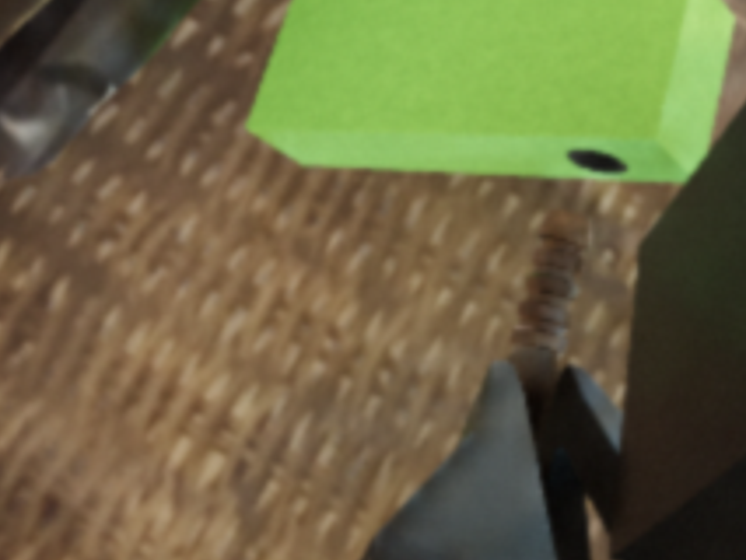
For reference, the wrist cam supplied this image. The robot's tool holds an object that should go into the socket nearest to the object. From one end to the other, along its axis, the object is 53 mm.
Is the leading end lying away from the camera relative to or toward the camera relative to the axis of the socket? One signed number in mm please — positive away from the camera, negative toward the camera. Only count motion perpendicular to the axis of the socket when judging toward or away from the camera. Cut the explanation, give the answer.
-9.5
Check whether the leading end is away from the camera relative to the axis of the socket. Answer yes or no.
No
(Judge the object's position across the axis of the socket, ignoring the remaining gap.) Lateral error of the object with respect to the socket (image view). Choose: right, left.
Left
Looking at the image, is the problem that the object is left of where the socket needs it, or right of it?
It's left of it.
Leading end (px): [569, 213]
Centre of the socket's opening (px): [596, 161]
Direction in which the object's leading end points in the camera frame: [0.23, -0.94, 0.26]
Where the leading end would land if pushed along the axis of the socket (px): [588, 141]
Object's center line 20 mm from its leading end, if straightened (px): [542, 325]
